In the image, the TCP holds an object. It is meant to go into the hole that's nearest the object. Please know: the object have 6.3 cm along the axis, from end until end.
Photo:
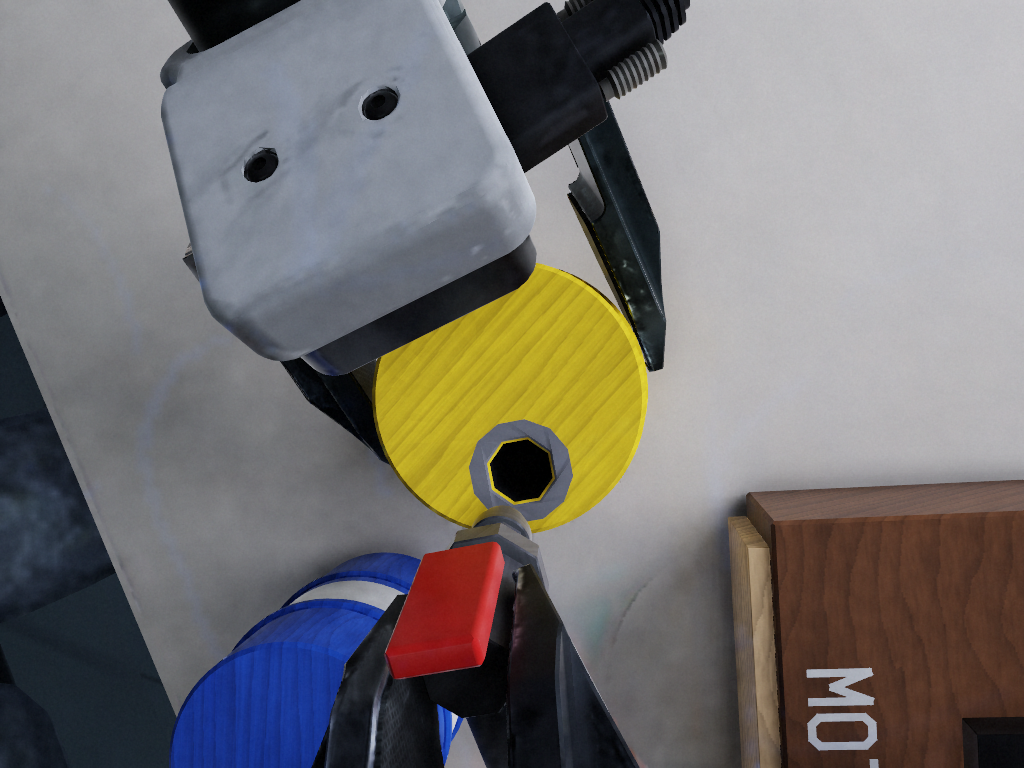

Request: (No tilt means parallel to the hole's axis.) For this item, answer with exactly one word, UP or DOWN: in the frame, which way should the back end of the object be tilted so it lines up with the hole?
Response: UP
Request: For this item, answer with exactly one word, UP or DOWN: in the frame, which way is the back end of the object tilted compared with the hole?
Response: DOWN
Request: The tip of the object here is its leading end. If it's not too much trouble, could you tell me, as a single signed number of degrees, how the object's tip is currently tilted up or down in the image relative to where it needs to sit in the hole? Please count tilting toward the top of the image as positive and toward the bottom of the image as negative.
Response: +14°
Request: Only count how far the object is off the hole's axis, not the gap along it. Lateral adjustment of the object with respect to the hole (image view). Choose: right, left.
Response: Right
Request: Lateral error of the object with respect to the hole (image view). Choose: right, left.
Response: Left
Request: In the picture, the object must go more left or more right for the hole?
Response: More right
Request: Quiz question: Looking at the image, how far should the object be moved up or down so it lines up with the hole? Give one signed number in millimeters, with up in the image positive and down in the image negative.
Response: +8.7 mm
